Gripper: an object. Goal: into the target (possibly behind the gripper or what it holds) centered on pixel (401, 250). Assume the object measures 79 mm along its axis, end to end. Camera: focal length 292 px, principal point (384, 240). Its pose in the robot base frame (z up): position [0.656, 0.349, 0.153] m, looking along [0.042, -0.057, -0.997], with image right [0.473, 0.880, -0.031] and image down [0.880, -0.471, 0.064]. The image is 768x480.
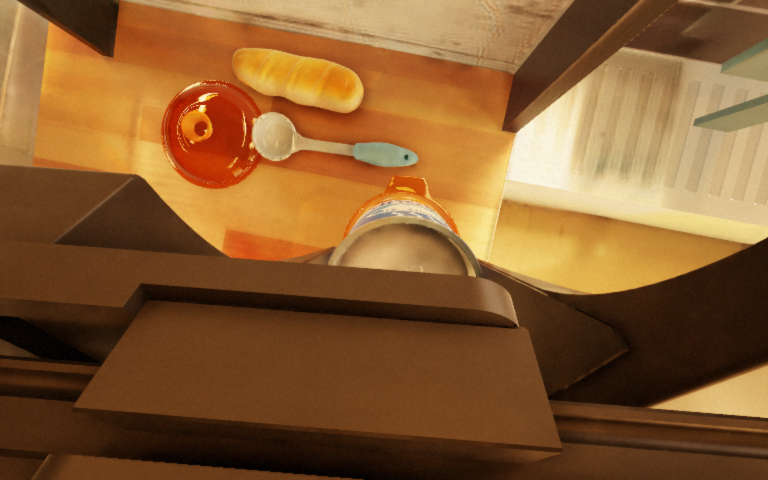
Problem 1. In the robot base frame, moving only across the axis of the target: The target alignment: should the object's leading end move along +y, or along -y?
-y

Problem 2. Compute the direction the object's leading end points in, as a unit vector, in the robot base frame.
[-0.17, 0.11, -0.98]

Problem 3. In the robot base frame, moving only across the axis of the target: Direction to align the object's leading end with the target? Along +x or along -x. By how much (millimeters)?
5.3 mm +x

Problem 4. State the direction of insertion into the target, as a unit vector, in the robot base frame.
[0.00, 0.00, -1.00]

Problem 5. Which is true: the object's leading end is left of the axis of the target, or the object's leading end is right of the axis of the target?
left

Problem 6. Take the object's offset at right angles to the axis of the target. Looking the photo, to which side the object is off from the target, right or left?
Left

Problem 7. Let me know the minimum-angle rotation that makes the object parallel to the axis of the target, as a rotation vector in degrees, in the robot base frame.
[-6, -10, 0]

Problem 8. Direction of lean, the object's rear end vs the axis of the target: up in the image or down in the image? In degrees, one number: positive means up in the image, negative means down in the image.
-12

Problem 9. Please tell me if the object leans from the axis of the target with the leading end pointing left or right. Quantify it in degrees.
1° right

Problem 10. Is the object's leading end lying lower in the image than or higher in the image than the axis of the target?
higher

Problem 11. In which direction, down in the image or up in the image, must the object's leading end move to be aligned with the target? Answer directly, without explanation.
down
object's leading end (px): (400, 243)
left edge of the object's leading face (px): (352, 243)
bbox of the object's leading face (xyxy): [352, 195, 448, 287]
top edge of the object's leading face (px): (400, 195)
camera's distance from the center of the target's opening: 20.7 cm
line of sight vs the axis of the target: 6°
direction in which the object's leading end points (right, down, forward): [0.04, -0.27, 0.96]
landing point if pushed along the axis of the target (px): (399, 242)
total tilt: 12°
